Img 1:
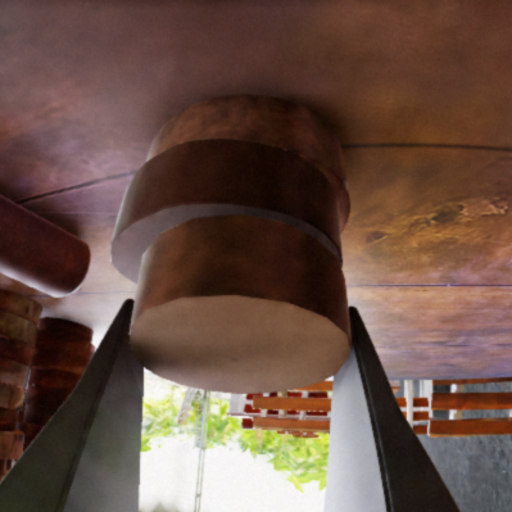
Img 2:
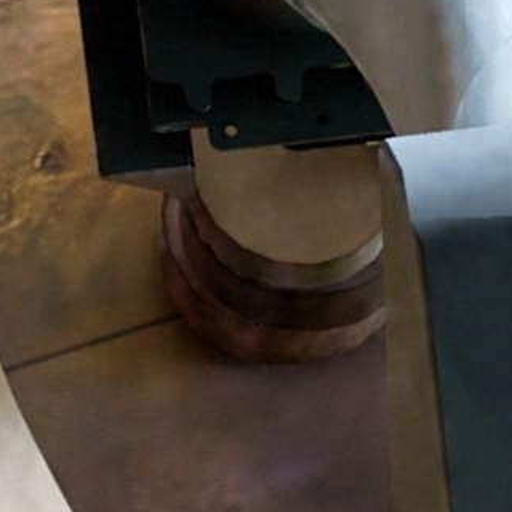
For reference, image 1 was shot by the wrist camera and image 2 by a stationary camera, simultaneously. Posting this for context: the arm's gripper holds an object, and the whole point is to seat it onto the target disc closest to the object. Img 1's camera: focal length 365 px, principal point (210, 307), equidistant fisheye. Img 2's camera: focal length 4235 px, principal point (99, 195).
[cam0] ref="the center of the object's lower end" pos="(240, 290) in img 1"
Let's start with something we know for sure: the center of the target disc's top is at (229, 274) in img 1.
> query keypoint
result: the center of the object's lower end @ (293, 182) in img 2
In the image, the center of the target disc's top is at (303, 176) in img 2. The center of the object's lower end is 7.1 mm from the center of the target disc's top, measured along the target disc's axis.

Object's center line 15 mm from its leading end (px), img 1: (237, 345)
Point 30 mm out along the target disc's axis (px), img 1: (218, 383)
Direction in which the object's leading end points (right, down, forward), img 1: [0.08, -0.87, 0.48]
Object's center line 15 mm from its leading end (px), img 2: (296, 159)
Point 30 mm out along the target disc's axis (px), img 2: (310, 109)
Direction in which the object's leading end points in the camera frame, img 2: [0.00, 0.37, 0.93]
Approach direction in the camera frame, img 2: [-0.02, 0.53, 0.85]
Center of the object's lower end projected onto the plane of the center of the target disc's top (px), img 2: (291, 198)
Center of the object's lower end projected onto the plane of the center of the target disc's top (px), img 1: (242, 265)
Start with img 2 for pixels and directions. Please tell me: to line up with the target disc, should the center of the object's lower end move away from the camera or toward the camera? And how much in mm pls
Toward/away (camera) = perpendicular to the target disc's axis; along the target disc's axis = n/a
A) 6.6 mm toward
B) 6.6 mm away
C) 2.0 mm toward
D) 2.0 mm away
B
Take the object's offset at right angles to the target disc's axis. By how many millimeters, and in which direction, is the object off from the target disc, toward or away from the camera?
6.6 mm toward the camera
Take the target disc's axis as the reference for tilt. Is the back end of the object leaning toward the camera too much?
Yes
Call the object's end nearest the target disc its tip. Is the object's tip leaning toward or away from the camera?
It's leaning away from the camera.
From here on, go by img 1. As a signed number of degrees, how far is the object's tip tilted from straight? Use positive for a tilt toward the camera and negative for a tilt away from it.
-10°
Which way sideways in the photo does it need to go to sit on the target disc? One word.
left
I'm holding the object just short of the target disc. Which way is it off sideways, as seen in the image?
Right.
